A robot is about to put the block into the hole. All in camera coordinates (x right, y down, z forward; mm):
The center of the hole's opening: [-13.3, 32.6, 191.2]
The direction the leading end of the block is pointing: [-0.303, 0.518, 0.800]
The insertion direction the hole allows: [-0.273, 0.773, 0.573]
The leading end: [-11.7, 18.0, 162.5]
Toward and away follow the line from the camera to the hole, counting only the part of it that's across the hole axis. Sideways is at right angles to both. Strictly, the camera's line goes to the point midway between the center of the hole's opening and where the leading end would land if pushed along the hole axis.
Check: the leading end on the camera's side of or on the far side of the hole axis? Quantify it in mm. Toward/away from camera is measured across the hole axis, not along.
camera's side, 15.2 mm

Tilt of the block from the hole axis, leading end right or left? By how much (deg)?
left, 6°

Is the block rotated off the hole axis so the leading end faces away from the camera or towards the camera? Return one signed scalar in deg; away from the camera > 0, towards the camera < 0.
19

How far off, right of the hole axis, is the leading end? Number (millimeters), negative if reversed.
-3.8
